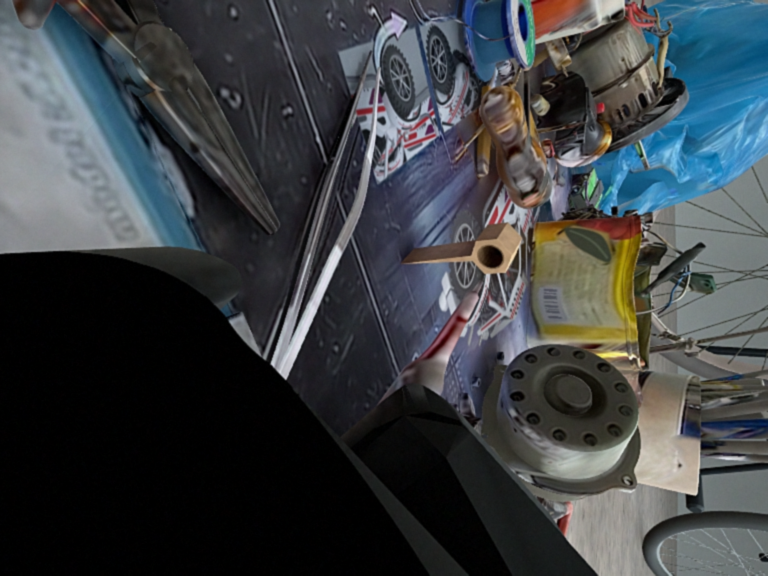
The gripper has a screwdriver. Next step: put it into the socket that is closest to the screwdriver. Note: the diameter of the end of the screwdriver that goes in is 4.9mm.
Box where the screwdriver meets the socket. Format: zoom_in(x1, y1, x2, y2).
zoom_in(440, 210, 570, 340)
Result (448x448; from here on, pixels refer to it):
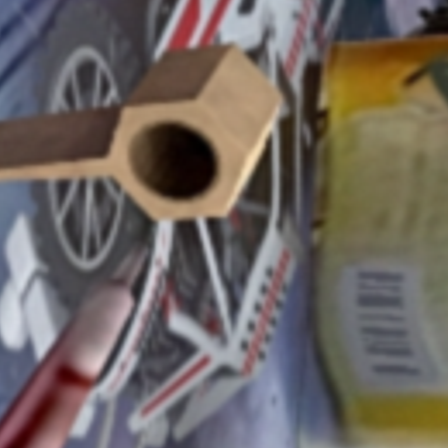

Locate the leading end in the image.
(142, 246)

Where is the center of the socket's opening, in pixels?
(174, 162)

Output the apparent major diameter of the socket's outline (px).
86 px

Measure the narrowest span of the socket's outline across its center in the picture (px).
71 px

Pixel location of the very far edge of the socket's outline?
(155, 192)

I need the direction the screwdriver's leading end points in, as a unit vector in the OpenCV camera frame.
[0.45, -0.52, 0.73]

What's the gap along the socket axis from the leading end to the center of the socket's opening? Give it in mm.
20.9 mm

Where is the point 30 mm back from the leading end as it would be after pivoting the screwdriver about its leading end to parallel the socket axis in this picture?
(47, 398)

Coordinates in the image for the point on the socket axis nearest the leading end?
(118, 248)

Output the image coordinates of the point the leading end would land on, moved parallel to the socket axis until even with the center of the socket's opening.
(197, 159)

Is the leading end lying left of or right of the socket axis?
Right

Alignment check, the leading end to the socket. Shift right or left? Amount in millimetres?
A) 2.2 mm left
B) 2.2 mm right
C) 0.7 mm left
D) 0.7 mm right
A

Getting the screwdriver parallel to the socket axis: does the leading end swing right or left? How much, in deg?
Right, 1 deg

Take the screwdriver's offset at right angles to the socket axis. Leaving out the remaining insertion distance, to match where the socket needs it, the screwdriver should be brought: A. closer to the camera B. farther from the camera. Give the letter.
B

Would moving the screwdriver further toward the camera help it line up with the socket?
No

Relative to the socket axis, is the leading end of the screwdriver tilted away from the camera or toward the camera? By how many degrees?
0 deg

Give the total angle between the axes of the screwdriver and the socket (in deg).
1 deg
